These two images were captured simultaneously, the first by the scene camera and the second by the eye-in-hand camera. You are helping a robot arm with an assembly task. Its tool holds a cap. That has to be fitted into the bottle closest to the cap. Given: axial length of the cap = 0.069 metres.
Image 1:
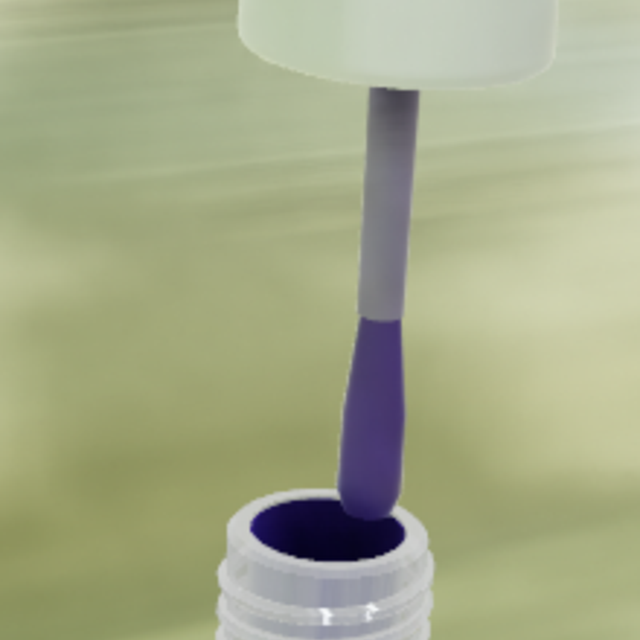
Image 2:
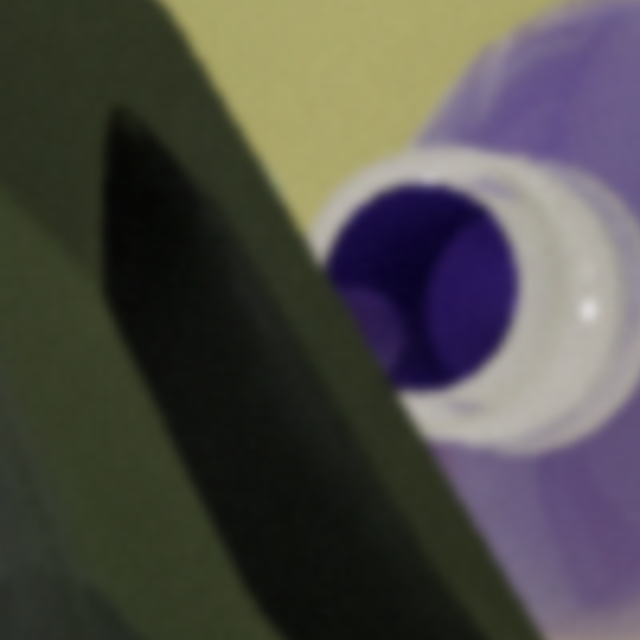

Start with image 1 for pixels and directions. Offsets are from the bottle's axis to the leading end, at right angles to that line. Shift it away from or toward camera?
Toward
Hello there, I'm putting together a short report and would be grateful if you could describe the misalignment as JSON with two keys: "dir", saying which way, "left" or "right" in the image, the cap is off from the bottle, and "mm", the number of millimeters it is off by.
{"dir": "right", "mm": 2.3}
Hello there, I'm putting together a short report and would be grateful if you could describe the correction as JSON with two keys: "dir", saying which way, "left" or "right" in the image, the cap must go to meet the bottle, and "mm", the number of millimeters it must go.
{"dir": "left", "mm": 2.3}
